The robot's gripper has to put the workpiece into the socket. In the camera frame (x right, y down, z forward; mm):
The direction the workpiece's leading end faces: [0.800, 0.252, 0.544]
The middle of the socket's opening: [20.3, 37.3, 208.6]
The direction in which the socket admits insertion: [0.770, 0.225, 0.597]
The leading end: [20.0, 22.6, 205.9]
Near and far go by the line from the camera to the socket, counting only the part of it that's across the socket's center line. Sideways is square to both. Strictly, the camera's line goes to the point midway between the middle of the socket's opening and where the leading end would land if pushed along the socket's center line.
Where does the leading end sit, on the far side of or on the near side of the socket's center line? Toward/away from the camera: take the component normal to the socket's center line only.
near side

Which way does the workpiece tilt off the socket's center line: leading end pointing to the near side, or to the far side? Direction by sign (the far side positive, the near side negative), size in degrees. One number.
-4

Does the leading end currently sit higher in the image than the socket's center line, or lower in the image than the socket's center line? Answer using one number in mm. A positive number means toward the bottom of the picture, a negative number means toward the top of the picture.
-13.9

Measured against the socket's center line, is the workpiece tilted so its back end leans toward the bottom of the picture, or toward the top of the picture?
up
